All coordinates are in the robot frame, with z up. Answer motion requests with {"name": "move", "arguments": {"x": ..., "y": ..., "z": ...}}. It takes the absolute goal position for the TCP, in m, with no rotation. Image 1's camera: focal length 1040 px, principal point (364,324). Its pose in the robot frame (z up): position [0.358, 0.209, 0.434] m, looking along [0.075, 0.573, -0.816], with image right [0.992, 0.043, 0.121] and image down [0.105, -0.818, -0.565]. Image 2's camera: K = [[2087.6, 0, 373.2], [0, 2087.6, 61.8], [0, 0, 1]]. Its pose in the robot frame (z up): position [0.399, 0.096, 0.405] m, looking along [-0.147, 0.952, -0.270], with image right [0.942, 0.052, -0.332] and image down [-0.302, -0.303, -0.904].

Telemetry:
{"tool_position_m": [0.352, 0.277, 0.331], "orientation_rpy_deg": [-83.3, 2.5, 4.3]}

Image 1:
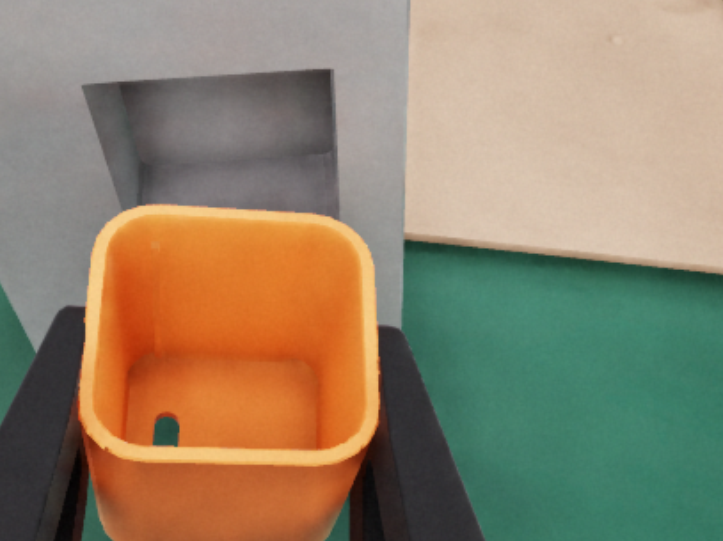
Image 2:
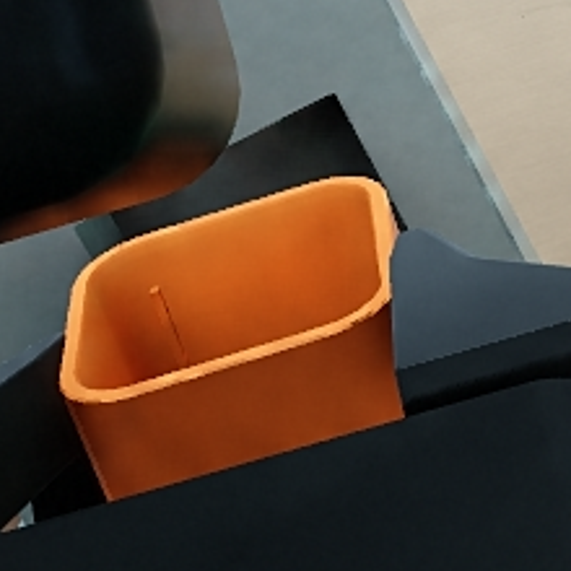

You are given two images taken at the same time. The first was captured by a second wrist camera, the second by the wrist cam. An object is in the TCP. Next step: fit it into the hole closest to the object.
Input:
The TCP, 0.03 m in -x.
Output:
{"name": "move", "arguments": {"x": 0.322, "y": 0.277, "z": 0.331}}
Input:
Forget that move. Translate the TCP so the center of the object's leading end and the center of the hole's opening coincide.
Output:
{"name": "move", "arguments": {"x": 0.349, "y": 0.299, "z": 0.329}}
